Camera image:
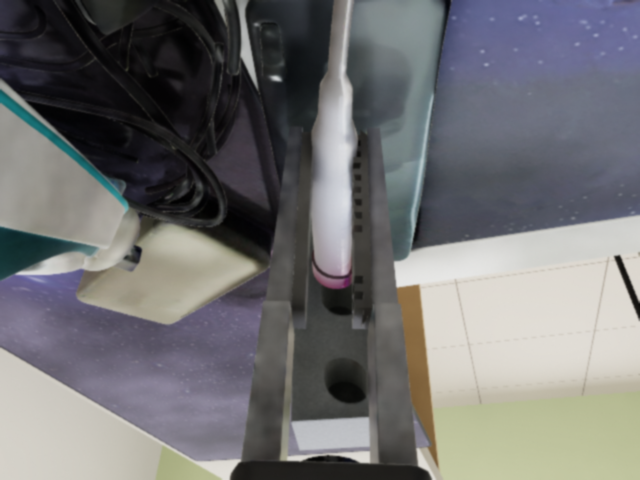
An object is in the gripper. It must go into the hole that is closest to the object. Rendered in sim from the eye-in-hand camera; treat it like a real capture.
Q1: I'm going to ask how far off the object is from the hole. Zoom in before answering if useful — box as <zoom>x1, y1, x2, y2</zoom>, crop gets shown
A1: <zoom>240, 100, 460, 320</zoom>
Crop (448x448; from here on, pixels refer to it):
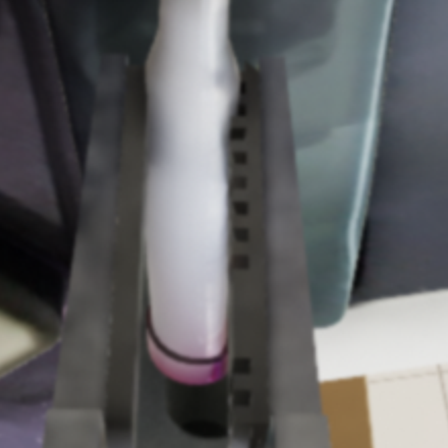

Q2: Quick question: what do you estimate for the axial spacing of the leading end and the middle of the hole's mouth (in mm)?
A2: 19 mm

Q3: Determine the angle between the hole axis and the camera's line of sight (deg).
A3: 32°

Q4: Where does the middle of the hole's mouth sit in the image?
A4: [204, 400]

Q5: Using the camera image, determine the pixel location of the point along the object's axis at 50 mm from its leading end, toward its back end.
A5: [196, 142]

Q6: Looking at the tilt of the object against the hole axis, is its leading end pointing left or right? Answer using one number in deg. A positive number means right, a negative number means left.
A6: -4

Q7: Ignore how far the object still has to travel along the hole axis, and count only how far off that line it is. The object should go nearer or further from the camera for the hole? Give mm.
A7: Further, 1 mm.

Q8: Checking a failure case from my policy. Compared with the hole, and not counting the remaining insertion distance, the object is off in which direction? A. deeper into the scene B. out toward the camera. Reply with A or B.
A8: B

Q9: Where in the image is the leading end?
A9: [188, 350]

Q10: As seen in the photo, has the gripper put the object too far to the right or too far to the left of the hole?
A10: It has put it too far to the left.

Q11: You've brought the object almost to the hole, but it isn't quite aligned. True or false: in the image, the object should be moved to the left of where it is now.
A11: False

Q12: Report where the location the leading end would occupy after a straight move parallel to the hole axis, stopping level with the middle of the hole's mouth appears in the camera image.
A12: [192, 407]

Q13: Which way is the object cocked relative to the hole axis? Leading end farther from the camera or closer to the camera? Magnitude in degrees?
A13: Closer, 1°

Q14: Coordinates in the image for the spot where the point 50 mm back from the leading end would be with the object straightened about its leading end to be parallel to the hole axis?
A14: [173, 147]

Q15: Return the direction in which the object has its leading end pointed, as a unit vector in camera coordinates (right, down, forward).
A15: [0.00, 0.63, 0.77]

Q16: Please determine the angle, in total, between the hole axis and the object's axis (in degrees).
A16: 4°
